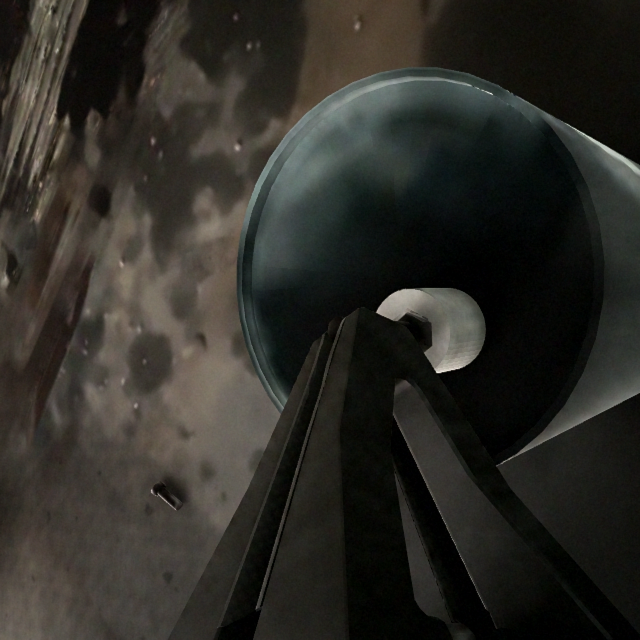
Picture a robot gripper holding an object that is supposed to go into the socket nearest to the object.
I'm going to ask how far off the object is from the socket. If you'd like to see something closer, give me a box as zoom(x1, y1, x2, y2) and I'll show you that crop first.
zoom(290, 240, 510, 460)
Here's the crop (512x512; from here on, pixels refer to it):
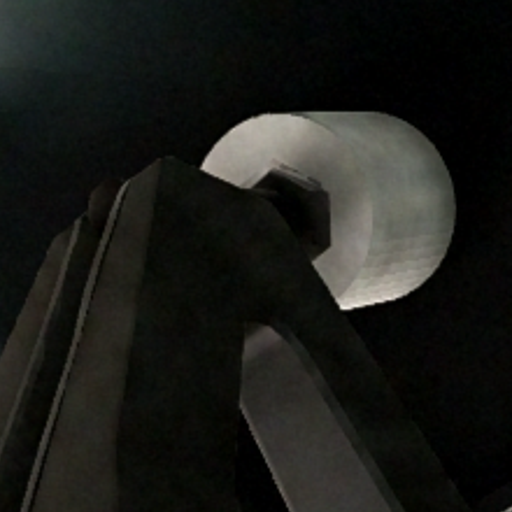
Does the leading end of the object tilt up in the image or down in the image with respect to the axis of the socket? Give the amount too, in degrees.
down, 6°
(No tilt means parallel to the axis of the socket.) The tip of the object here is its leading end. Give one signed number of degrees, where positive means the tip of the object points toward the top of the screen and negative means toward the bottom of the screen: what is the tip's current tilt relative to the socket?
-6
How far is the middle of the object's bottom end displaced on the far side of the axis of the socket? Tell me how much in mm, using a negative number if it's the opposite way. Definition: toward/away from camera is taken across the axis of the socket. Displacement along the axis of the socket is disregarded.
-3
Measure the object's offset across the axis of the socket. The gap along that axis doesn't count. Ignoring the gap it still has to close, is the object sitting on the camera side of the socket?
Yes
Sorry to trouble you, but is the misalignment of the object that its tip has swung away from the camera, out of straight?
No
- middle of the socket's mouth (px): (279, 216)
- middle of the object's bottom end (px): (298, 222)
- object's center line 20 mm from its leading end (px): (141, 216)
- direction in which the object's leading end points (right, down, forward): [0.72, 0.04, 0.70]
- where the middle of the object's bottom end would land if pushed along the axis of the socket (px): (307, 221)
